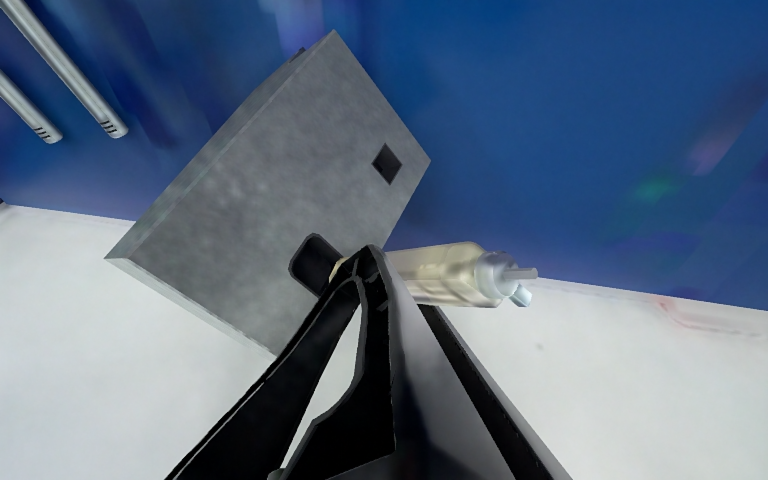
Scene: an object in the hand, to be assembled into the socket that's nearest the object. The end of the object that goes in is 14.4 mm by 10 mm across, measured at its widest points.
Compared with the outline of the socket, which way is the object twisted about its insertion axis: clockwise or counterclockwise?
It's twisted counterclockwise.
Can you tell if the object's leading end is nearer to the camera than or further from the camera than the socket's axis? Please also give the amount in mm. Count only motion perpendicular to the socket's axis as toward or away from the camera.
Further, 6 mm
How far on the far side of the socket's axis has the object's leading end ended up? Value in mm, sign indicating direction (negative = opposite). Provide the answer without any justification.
6
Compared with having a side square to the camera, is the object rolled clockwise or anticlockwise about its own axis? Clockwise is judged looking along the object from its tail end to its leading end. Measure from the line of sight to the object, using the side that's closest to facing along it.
Clockwise
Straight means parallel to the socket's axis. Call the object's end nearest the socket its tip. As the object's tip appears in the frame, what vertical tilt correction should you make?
Tip tilted up
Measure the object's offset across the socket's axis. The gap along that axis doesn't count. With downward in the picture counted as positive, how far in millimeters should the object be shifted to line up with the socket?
-3 mm
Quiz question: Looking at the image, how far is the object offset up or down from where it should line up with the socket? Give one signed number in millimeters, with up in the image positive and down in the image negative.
-3 mm
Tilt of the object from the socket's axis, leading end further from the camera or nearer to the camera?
Further
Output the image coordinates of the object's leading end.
[348, 280]
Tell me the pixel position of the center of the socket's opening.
[321, 268]
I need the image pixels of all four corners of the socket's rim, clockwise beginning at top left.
[313, 231], [352, 267], [330, 304], [287, 270]
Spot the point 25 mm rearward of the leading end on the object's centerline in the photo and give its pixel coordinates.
[396, 278]
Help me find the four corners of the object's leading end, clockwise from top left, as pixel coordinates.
[337, 256], [369, 277], [358, 303], [324, 283]
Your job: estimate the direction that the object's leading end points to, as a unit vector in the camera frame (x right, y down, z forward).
[-0.59, 0.10, 0.80]
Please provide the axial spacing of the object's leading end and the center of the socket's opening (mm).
6 mm
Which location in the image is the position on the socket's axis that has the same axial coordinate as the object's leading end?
[333, 269]
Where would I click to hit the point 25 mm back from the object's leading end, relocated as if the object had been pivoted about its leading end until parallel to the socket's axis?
[403, 283]
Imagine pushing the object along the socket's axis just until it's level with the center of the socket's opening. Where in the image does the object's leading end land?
[336, 279]
